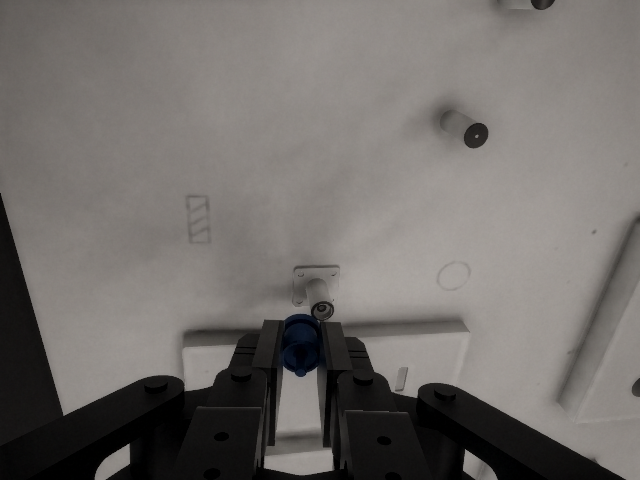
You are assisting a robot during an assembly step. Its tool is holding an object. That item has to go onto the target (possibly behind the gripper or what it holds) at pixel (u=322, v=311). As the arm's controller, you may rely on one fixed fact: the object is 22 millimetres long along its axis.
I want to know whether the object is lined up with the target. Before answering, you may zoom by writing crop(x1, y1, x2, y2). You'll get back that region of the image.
crop(260, 270, 380, 390)
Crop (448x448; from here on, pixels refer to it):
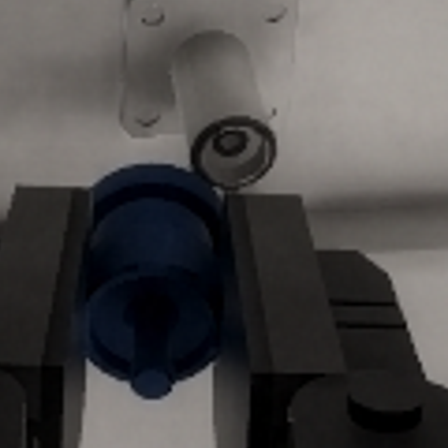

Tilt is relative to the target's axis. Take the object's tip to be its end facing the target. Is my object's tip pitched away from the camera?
Yes.

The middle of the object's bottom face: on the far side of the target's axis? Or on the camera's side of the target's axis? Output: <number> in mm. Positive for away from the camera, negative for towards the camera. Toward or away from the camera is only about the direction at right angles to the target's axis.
4

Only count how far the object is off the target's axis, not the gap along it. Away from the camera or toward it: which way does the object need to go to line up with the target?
toward

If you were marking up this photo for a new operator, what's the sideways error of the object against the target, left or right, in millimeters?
Left, 9 mm

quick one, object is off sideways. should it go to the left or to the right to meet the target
to the right

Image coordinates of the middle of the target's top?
(234, 156)

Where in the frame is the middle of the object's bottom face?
(152, 224)

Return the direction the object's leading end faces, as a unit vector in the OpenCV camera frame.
[-0.02, -0.41, 0.91]

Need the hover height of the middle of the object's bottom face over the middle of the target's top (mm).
2 mm

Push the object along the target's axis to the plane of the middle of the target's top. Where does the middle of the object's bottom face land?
(150, 211)
